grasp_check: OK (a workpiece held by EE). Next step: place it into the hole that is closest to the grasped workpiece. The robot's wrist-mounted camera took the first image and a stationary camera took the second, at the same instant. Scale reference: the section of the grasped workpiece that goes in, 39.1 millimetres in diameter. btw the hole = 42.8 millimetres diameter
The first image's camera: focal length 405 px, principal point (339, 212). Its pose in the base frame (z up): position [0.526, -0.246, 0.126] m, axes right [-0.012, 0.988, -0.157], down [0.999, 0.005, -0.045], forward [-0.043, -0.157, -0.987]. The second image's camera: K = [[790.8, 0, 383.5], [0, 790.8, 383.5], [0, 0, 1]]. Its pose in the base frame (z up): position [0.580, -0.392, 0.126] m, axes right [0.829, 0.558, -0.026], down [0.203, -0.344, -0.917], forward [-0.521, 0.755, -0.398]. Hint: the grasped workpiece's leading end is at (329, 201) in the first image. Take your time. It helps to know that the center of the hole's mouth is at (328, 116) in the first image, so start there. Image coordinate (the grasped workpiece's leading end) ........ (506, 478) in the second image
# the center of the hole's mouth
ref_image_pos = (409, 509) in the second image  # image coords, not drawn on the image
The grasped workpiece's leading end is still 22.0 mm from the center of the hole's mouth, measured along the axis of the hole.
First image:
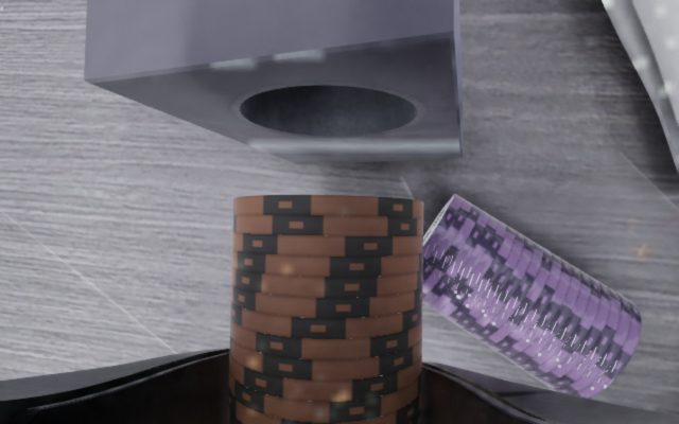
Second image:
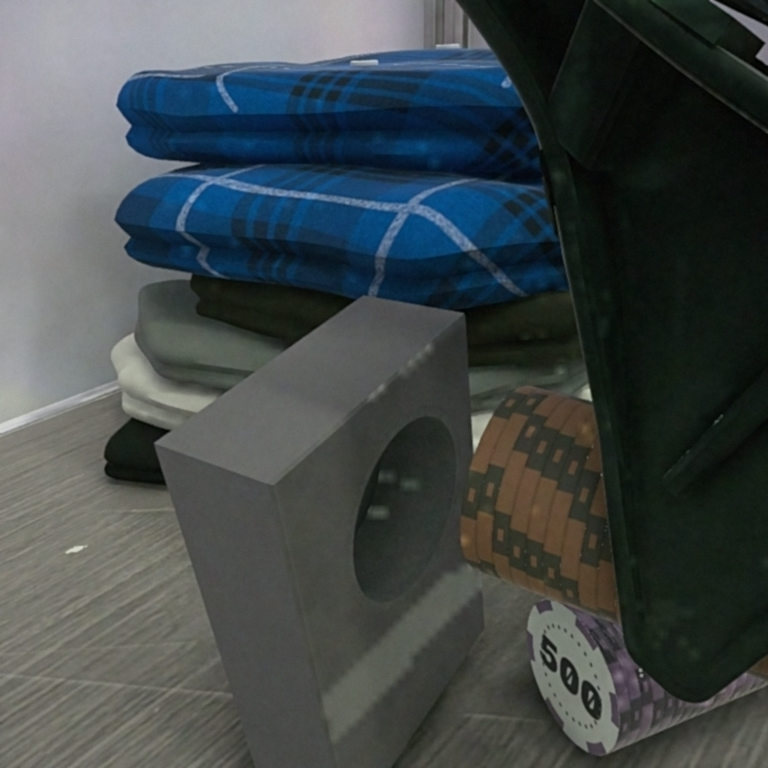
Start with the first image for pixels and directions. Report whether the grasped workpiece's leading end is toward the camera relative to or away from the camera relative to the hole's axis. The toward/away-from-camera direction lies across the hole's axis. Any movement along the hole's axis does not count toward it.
toward
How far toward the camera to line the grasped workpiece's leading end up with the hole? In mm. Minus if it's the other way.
-13.6
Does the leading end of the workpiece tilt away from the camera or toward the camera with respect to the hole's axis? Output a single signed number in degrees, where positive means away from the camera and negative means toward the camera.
-1
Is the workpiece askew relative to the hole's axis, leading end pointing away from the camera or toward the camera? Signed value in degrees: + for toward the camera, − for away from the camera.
1
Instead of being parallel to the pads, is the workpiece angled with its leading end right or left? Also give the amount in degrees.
right, 1 deg
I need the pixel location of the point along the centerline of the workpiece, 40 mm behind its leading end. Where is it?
(325, 393)
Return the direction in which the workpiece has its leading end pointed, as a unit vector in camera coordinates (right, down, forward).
[0.02, -1.00, 0.03]
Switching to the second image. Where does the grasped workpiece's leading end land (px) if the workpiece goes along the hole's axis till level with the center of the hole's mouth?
(415, 451)
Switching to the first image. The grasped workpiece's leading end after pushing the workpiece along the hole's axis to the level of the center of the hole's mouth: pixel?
(330, 98)
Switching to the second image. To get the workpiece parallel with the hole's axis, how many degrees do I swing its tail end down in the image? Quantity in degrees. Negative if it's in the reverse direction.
-1
